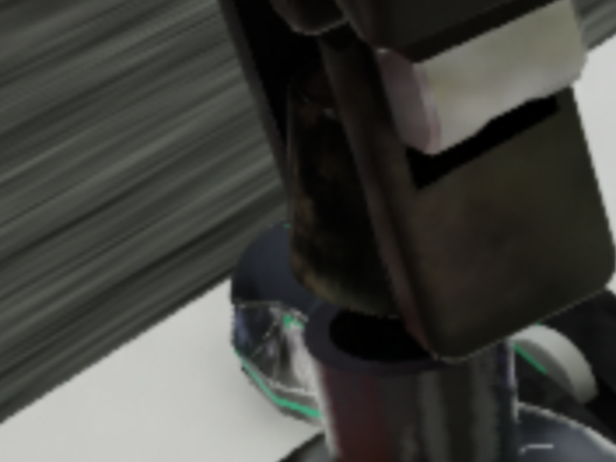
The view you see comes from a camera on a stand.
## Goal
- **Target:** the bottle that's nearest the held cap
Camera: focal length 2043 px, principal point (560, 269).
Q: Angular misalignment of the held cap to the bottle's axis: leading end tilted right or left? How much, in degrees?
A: Left, 8°

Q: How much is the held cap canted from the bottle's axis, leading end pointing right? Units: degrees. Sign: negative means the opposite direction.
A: -8

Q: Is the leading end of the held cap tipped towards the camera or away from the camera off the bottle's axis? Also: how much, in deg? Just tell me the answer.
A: Towards, 4°

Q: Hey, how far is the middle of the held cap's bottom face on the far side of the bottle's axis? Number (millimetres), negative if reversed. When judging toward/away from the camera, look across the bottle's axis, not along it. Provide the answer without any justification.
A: 1.8

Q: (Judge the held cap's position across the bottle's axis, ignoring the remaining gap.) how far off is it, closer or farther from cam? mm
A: farther, 1.8 mm
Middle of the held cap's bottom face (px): (416, 266)
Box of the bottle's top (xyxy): [302, 272, 509, 376]
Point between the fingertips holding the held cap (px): (449, 260)
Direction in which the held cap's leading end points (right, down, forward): [-0.04, 0.92, 0.40]
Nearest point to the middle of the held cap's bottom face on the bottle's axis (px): (399, 276)
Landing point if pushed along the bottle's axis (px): (422, 311)
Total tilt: 9°
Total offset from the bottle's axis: 2.6 mm
